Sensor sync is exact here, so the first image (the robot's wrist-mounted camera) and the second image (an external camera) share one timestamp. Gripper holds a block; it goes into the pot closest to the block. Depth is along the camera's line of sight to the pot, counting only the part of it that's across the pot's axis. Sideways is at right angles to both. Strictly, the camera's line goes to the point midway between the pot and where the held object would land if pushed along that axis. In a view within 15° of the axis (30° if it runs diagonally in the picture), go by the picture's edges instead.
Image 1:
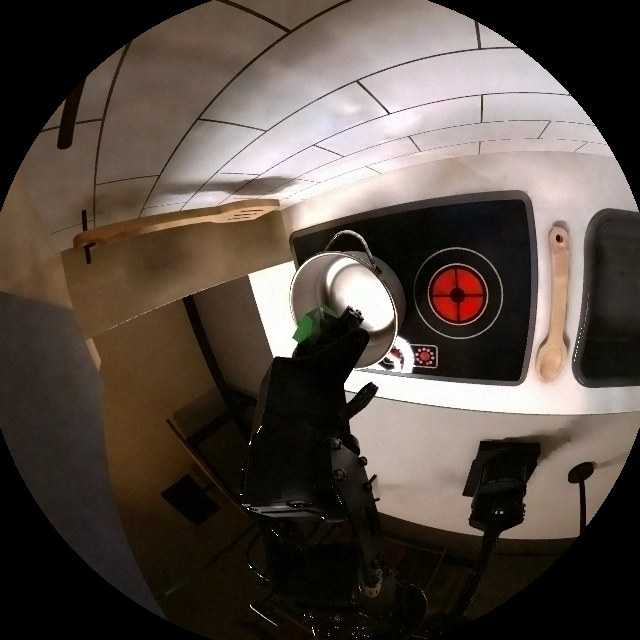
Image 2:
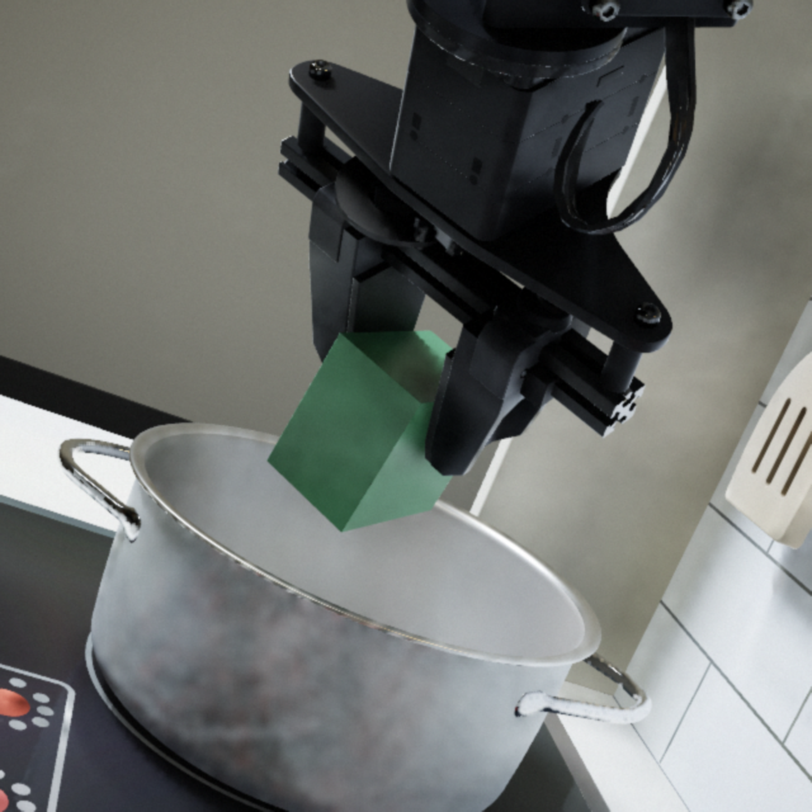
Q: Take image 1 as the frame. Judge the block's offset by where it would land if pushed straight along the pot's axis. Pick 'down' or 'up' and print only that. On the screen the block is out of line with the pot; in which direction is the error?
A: down
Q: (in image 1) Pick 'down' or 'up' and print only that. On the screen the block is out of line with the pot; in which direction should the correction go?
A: up
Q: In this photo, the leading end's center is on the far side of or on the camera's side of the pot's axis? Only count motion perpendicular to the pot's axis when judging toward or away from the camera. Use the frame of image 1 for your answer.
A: far side
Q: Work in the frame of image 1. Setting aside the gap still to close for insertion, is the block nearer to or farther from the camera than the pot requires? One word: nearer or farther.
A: farther
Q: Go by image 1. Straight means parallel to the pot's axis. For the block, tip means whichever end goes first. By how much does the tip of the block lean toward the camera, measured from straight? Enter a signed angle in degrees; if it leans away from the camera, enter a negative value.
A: -14°
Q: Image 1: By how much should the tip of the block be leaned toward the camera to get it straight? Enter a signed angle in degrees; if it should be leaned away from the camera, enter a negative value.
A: 14°
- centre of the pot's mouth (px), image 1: (336,315)
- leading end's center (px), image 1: (333,326)
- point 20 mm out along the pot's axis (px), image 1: (324,323)
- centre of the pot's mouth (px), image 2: (371,529)
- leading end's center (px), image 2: (351,486)
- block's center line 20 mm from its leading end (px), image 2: (391,420)
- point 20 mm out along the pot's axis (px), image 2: (402,455)
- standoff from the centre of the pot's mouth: 8.5 mm
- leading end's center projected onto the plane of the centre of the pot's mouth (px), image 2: (338,517)
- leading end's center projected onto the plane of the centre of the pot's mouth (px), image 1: (337,323)
